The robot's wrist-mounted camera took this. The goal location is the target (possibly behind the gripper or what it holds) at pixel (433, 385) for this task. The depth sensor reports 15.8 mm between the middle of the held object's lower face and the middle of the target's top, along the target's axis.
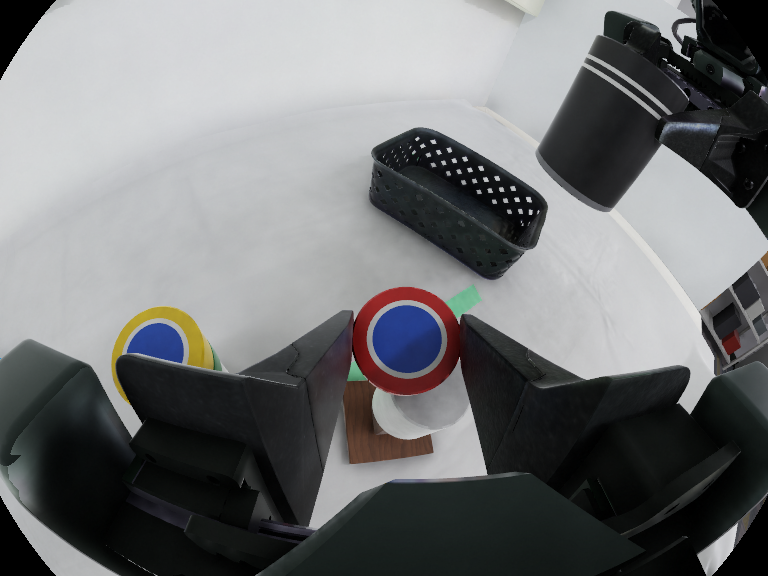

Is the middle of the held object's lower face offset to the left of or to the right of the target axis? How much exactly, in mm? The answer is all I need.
17.6 mm left
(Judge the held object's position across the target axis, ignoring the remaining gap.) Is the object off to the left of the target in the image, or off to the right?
It's off to the left.
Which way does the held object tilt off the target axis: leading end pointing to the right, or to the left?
Right
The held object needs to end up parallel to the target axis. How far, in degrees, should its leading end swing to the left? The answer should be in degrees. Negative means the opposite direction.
11
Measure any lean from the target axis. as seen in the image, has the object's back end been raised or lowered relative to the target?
it's been lowered.
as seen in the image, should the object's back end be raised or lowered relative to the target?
it should be raised.
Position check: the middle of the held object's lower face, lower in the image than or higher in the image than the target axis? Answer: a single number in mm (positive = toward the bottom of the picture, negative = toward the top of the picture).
-11.5
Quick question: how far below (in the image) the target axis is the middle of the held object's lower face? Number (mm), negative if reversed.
-11.5
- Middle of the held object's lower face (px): (404, 345)
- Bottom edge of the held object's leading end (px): (405, 395)
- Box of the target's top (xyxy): [389, 344, 473, 429]
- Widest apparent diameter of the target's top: 88 px
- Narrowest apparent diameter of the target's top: 80 px
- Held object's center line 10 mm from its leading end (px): (406, 340)
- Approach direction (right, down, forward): [-0.22, 0.55, 0.80]
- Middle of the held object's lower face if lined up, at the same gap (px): (447, 374)
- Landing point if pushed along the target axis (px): (394, 359)
